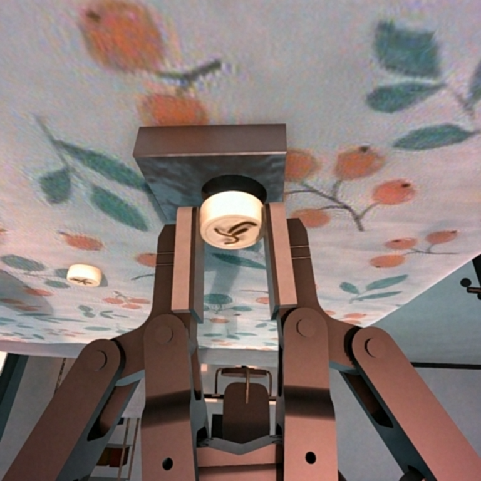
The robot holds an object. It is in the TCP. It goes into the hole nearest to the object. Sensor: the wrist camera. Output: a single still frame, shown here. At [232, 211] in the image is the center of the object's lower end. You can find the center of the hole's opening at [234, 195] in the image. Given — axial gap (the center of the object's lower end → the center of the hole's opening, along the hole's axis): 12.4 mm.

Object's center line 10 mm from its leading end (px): [232, 233]
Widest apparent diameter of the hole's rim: 66 px
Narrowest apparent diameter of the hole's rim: 38 px
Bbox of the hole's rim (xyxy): [201, 174, 267, 213]
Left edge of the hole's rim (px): [201, 193]
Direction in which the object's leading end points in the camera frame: [-0.04, -0.85, 0.53]
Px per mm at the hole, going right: 2.4
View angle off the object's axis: 53 deg
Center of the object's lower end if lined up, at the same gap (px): [232, 221]
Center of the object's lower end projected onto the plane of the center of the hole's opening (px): [233, 185]
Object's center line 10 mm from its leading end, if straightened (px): [230, 234]
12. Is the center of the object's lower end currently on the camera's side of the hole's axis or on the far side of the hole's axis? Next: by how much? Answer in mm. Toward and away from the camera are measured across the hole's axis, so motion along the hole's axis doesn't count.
Camera's side, 7 mm
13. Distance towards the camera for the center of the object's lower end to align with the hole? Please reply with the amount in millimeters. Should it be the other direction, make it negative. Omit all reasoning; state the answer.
-7
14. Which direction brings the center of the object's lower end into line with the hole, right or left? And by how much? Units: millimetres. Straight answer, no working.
0 mm
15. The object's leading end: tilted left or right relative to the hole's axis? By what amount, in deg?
Left, 4 deg
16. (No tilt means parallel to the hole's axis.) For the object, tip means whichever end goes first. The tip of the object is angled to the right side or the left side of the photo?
It is angled to the left side.
